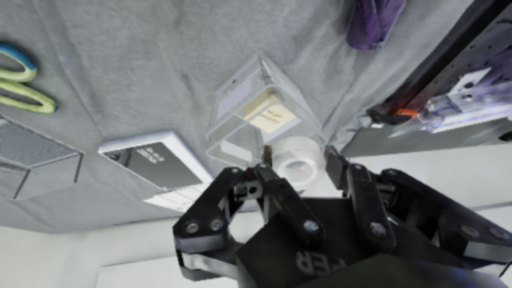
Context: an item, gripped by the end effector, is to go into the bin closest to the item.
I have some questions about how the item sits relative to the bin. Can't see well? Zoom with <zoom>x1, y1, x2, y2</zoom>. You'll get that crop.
<zoom>120, 10, 390, 280</zoom>
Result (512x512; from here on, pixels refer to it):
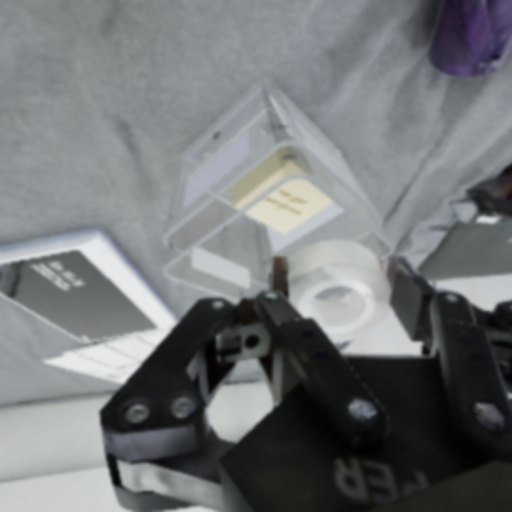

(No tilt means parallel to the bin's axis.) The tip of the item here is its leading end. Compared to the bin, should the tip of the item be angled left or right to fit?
Left.

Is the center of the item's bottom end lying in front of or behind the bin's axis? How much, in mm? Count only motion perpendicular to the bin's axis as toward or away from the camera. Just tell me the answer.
1.0 mm in front

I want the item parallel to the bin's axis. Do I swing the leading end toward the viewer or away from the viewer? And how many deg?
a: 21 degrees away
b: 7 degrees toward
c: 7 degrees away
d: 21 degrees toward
d

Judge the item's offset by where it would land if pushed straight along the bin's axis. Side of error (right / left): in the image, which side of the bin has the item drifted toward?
Right

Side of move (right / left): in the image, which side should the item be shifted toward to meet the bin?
Left

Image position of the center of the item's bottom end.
(330, 281)

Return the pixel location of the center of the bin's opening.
(282, 262)

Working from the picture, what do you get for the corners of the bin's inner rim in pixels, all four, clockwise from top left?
(160, 273), (298, 173), (395, 251), (273, 311)

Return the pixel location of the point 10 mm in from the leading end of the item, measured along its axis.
(333, 294)

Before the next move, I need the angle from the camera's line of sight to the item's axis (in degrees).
42

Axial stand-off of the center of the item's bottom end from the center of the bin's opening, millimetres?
18.9 mm

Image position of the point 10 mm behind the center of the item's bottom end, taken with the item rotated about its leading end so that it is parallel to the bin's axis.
(335, 298)

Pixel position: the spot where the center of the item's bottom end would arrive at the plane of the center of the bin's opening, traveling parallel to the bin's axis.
(322, 251)
